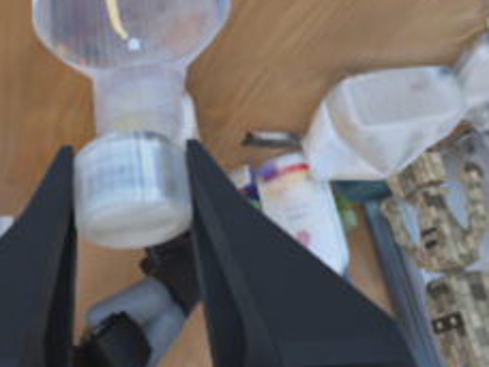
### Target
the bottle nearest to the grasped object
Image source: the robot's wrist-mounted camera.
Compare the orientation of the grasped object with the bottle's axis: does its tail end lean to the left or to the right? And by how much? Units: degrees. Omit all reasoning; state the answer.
0°
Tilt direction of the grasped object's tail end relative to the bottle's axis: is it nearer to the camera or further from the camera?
nearer
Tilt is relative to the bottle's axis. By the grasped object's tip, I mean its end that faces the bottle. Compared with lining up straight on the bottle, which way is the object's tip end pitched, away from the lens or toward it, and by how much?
Away from the lens, 7°
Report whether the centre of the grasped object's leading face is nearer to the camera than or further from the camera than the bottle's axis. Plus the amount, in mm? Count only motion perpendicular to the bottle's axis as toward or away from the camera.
0.5 mm further
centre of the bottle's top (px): (141, 131)
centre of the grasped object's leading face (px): (128, 156)
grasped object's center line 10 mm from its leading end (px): (131, 191)
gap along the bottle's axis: 6.6 mm
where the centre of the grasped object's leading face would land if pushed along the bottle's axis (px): (126, 134)
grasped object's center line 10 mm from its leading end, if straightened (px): (132, 193)
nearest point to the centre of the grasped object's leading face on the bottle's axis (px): (144, 154)
